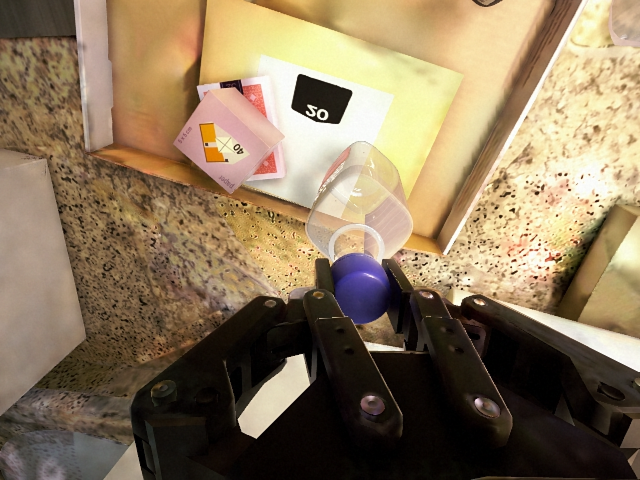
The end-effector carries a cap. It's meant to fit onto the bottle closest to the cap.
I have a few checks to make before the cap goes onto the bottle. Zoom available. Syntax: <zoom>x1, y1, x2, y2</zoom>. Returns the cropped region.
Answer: <zoom>280, 200, 390, 310</zoom>
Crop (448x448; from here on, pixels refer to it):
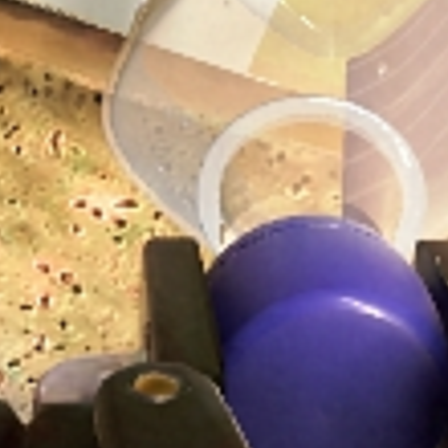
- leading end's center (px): (305, 314)
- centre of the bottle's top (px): (304, 268)
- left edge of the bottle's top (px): (217, 261)
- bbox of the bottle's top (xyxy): [219, 191, 393, 340]
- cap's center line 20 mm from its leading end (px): (329, 399)
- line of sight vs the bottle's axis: 31.5 degrees
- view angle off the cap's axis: 30.0 degrees
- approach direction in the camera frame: [0.13, -0.45, 0.88]
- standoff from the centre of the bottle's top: 8.4 mm
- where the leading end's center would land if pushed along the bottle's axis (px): (307, 279)

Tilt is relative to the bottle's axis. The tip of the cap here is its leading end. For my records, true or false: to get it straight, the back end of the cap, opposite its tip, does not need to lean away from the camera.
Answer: False

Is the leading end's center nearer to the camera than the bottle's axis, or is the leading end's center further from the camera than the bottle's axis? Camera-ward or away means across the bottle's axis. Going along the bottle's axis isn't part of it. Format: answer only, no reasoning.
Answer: further

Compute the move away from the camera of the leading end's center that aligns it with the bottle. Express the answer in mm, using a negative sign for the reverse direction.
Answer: -1.7

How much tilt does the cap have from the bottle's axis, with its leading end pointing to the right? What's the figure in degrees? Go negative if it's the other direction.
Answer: -9.9
